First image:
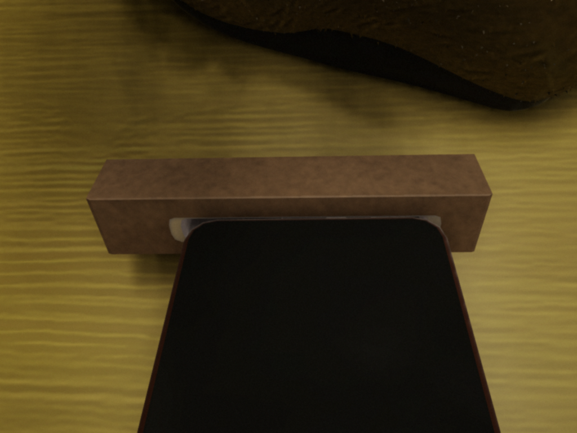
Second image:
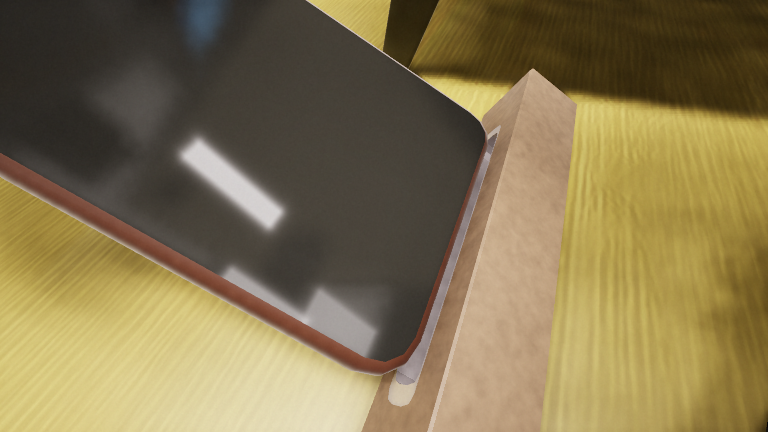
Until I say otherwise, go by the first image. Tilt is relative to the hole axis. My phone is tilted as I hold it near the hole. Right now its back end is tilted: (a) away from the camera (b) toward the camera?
a
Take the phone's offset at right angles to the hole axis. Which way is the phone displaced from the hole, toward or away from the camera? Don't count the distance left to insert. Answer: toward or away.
toward
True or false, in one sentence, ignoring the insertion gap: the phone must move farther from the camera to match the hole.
True, it must move farther from the camera.
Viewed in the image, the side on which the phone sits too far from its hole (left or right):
Right
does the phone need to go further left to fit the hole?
yes
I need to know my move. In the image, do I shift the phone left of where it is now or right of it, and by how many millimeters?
Left of it, 3.0 mm
